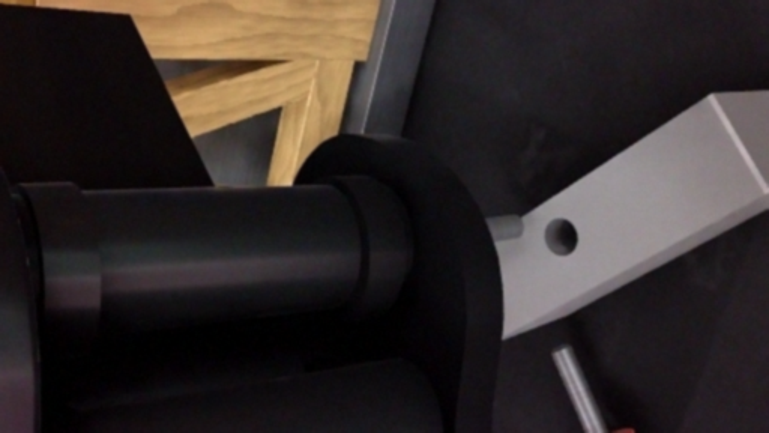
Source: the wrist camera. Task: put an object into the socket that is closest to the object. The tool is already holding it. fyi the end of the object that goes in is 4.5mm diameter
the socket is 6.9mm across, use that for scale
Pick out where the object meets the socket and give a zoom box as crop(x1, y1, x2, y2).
crop(460, 140, 620, 300)
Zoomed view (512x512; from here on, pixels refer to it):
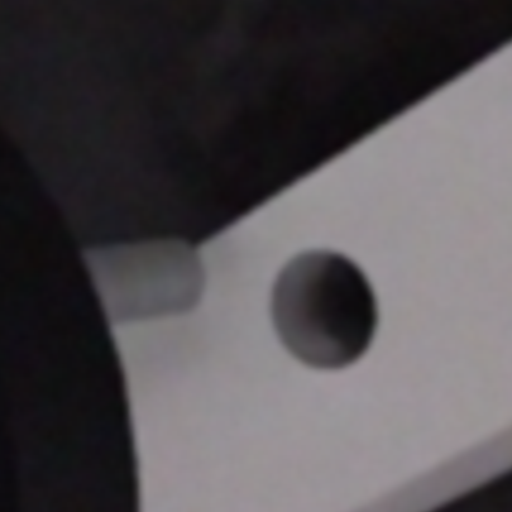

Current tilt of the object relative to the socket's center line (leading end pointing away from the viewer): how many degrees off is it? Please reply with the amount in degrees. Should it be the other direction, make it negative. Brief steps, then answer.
Leading end at [185, 275]
10 mm back along its center line: [66, 292]
If it were straight, that would be at [85, 297]
The difference has a component of 17.9 px away from the viewer
At about 14.46 px/mm, that's 17.9 / 14.46 = 1.2 mm
Its rear end leans asin(1.2 / 10) = 7° that way, so its leading end points toward the viewer
=> -7

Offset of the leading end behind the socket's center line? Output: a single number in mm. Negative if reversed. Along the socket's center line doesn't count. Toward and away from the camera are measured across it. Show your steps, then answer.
Leading end at [185, 275], socket at [322, 309]
Gap along the axis ≈ 2.0 mm
Pushed straight in, it lands at [204, 270]
Its miss has a component of 104.9 px away from the viewer
Scale that way ≈ 14.69 px/mm
Offset = 104.9 / 14.69 = 7.1 mm
=> +7.1

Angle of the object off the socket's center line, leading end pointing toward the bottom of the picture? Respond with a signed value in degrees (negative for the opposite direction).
+3

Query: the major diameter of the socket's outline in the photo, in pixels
123

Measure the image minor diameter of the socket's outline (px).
104

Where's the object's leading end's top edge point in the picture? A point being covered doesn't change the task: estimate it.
[177, 237]

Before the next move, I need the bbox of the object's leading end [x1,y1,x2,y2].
[156, 236, 215, 313]

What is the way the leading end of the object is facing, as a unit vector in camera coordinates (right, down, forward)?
[0.76, -0.09, 0.64]
